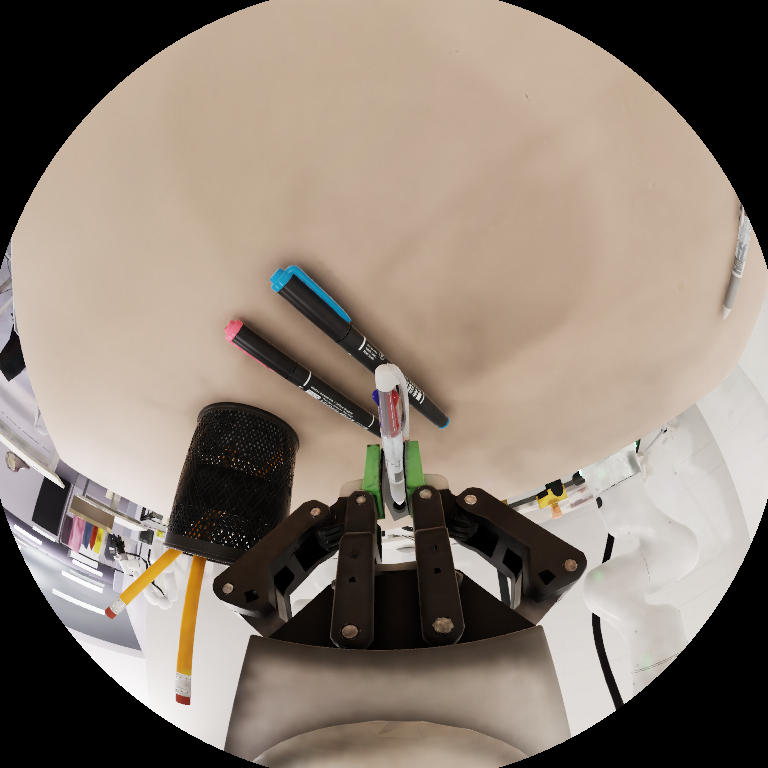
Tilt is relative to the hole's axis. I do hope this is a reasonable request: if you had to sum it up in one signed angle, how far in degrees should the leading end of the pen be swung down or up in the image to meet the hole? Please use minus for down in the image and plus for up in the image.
+26°
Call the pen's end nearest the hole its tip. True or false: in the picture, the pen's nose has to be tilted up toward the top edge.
True
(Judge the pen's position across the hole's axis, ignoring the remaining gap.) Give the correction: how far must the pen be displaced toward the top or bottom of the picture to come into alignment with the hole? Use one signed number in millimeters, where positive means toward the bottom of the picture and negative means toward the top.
+3 mm
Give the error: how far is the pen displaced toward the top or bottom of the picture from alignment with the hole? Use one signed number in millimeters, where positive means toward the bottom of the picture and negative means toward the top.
-3 mm
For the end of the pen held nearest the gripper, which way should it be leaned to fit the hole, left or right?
right
